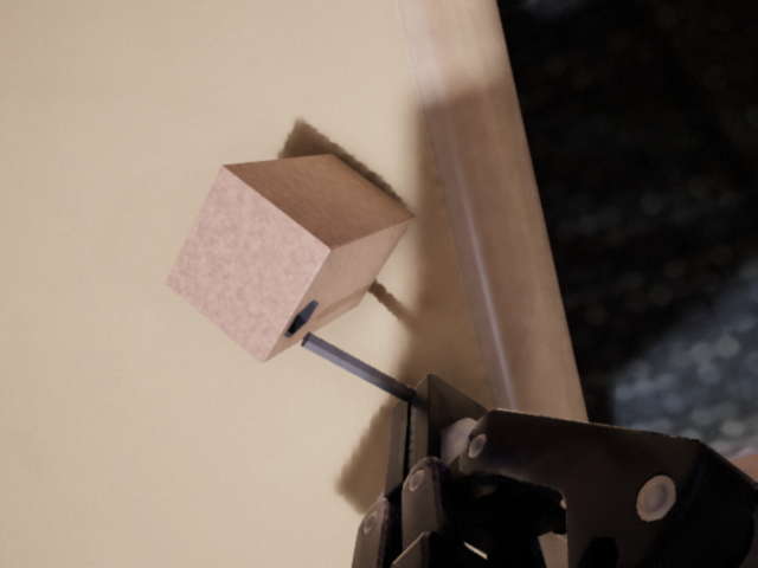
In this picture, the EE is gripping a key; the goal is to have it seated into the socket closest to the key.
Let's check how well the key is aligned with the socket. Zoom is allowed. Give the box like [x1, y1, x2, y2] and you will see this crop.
[250, 240, 450, 440]
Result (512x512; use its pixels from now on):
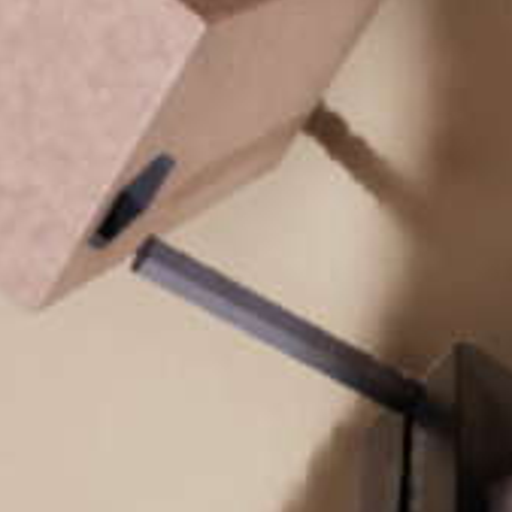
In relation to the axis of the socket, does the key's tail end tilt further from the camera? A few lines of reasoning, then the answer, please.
If it were straight, the key would be seen about 77° from end-on
It's seen about 107° from end-on
Its tail end leans 107 - 77 = 30° further from the camera, so its leading end points nearer to the camera
=> Yes
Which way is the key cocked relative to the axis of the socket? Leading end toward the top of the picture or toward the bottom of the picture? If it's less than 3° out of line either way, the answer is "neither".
Down
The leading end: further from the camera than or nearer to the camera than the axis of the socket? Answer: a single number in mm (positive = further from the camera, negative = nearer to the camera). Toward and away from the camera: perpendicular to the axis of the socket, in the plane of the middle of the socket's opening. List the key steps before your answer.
Leading end at [142, 253], socket at [132, 202]
Gap along the axis ≈ 3.6 mm
Pushed straight in, it lands at [114, 230]
Its miss has a component of 4.1 px further from the camera
Scale that way ≈ 2.49 px/mm
Offset = 4.1 / 2.49 = 1.6 mm
=> 1.6
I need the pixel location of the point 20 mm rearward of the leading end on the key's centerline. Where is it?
[311, 345]
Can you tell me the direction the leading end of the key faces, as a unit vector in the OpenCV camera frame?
[-0.80, -0.49, -0.34]
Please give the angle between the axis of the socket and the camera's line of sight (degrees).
76
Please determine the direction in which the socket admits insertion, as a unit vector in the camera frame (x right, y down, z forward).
[-0.78, -0.60, 0.18]
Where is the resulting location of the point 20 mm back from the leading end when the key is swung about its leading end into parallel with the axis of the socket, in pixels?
[305, 385]
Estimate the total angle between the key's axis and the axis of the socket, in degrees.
31
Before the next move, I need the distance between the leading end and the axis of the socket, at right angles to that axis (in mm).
3.6
